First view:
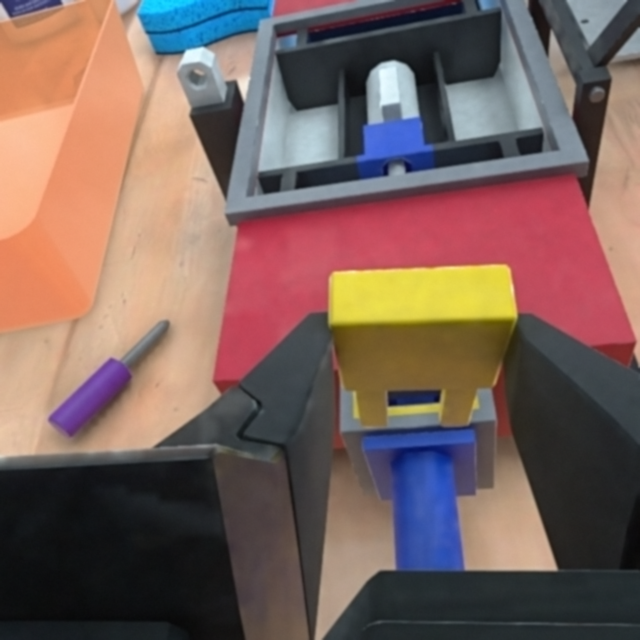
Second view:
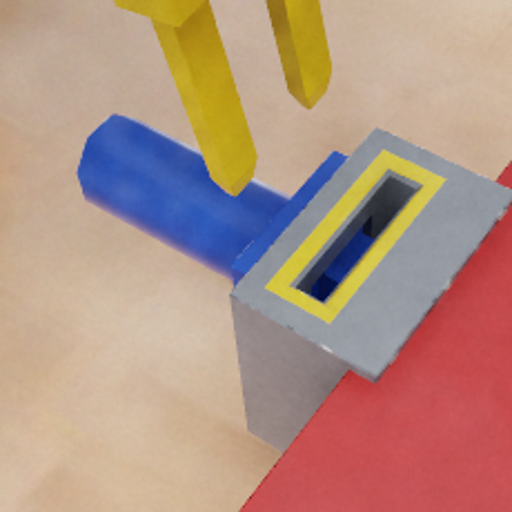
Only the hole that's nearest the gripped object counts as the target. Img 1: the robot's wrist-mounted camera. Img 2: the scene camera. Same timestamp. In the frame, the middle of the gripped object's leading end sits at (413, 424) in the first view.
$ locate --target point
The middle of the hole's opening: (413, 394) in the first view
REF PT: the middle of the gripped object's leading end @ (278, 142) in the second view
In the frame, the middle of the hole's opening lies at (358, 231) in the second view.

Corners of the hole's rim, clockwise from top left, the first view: (363, 388), (464, 379), (467, 400), (363, 409)
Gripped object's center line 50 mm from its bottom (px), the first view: (418, 325)
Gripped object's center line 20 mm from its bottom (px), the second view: (248, 32)
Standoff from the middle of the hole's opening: 10.8 mm
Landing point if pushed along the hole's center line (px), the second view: (280, 191)
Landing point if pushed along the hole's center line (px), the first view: (416, 443)

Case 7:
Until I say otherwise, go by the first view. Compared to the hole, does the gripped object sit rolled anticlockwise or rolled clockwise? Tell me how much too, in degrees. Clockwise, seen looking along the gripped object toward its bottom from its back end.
Clockwise, 1°

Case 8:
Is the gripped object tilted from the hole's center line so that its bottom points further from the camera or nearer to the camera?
Further

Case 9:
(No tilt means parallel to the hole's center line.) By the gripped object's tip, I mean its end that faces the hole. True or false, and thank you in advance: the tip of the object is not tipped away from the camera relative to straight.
False

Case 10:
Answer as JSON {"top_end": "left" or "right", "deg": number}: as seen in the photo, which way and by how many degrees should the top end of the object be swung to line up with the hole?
{"top_end": "left", "deg": 5}

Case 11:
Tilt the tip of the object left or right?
Right

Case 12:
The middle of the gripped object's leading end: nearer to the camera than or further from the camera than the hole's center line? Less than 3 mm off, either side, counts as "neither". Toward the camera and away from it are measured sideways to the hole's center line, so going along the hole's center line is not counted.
Nearer
